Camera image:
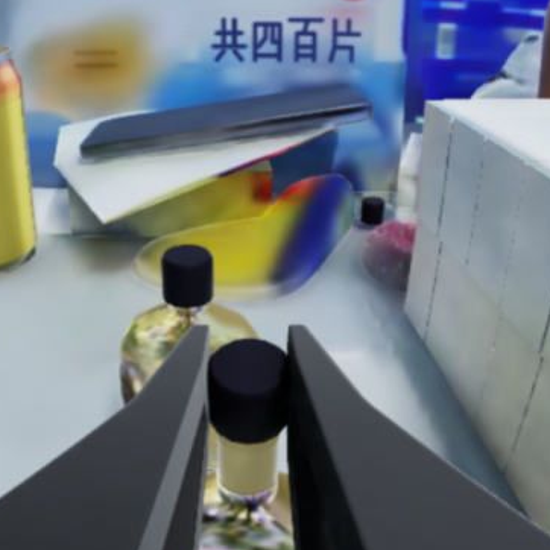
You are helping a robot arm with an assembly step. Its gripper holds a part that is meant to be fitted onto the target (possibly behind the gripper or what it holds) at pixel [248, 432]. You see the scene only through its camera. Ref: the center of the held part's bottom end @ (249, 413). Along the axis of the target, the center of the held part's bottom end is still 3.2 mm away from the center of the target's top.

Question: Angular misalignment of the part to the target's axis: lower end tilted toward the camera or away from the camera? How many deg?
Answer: 11.4° away
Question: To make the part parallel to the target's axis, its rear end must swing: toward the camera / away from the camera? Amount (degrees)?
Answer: 11.4° away
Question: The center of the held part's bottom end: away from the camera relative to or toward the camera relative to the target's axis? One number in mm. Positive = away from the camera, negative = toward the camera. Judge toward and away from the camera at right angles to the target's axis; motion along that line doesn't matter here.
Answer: +2
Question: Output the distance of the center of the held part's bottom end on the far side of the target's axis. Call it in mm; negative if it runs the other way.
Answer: +2
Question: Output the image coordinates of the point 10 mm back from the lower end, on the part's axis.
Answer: (249, 379)
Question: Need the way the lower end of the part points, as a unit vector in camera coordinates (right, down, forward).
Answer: [0.01, 0.89, 0.45]
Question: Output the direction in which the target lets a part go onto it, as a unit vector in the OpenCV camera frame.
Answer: [0.01, 0.96, 0.27]
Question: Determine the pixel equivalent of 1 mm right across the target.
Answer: 5.4
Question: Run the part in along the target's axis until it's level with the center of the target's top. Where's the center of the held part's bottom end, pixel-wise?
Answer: (248, 426)
